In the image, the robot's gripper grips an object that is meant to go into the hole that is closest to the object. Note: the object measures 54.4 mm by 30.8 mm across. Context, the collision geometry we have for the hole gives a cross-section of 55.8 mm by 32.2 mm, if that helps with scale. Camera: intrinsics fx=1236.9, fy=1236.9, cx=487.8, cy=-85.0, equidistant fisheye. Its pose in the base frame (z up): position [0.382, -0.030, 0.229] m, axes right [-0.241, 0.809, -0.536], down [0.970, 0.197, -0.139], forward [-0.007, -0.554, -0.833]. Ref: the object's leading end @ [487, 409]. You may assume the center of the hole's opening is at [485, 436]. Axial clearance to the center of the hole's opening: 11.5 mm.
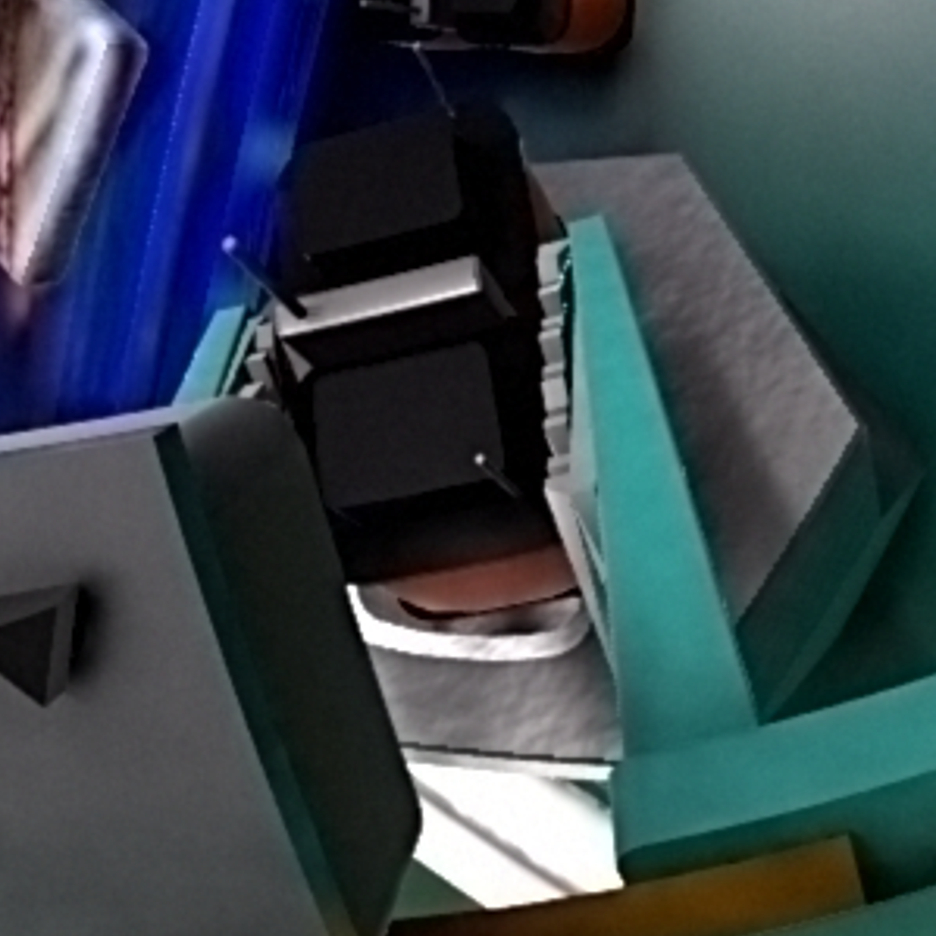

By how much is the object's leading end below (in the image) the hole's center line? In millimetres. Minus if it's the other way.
+0.6

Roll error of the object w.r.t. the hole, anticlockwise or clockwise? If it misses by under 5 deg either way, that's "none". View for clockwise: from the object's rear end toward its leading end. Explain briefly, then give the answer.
Across its leading end, its midline runs from [378, 432] to [599, 381]
Matched to the hole, that would run from [378, 405] to [601, 410]
So it's rolled about 15° anticlockwise
Answer: anticlockwise

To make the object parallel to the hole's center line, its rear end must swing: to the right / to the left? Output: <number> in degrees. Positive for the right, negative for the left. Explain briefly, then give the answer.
Leading end at [487, 409]
50 mm back along its center line: [345, 248]
If it were straight, that would be at [320, 225]
The difference has a component of 26.3 px to the right
At about 9.9 px/mm, that's 26.3 / 9.9 = 2.7 mm
Its rear end leans asin(2.7 / 50) = 3° that way, so its leading end points to the left
Answer: -3

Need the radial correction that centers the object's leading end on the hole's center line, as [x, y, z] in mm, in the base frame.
[1.3, -3.7, 0.9]

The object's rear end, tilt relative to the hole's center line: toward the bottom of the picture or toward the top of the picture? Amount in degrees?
3 deg down

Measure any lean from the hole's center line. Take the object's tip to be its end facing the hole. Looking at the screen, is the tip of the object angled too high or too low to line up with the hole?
Too high

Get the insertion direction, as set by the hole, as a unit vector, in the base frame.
[0.56, 0.00, -0.83]

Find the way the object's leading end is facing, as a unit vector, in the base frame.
[0.54, -0.07, -0.84]

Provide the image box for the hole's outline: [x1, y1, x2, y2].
[357, 255, 610, 637]

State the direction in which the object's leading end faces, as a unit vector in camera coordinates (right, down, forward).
[0.26, 0.63, 0.73]

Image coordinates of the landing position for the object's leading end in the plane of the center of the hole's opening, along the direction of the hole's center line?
[514, 437]
